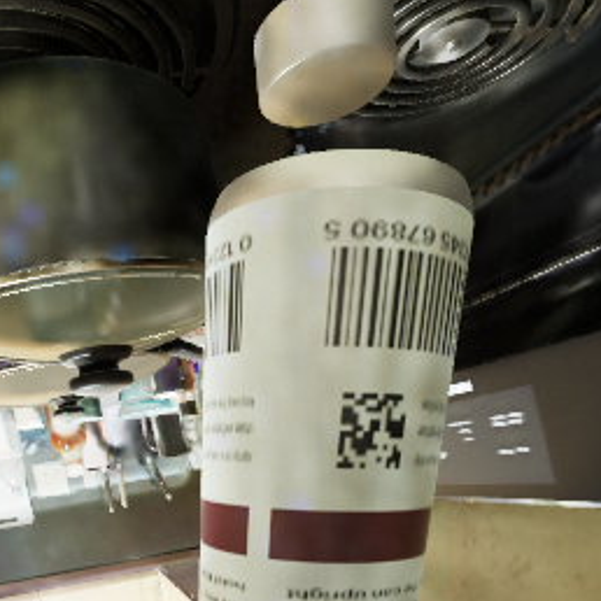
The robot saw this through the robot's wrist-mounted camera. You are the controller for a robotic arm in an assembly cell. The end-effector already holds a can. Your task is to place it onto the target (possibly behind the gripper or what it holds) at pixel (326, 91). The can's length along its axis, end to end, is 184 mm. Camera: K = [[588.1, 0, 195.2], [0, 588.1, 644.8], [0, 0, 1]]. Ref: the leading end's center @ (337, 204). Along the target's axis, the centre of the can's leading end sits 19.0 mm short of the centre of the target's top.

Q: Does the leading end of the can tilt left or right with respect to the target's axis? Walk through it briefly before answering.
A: Leading end at (337, 204)
50 mm back along its center line: (316, 460)
If it were straight, that would be at (355, 457)
The difference has a component of 39.0 px left
At about 4.49 px/mm, that's 39.0 / 4.49 = 8.7 mm
Its tail end leans asin(8.7 / 50) = 10° that way, so its leading end points right
Answer: Right
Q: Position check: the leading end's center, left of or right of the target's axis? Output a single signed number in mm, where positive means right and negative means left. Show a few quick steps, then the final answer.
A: Leading end at (337, 204), target at (326, 91)
Gap along the axis ≈ 19.0 mm
Pushed straight on, it lands at (329, 90)
Its miss has a component of 3.1 px right
Scale that way ≈ 5.51 px/mm
Offset = 3.1 / 5.51 = 0.6 mm
Answer: 0.6
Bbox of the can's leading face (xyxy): [214, 145, 471, 243]
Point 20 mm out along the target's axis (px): (334, 210)
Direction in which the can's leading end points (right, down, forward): [0.02, -0.94, -0.33]
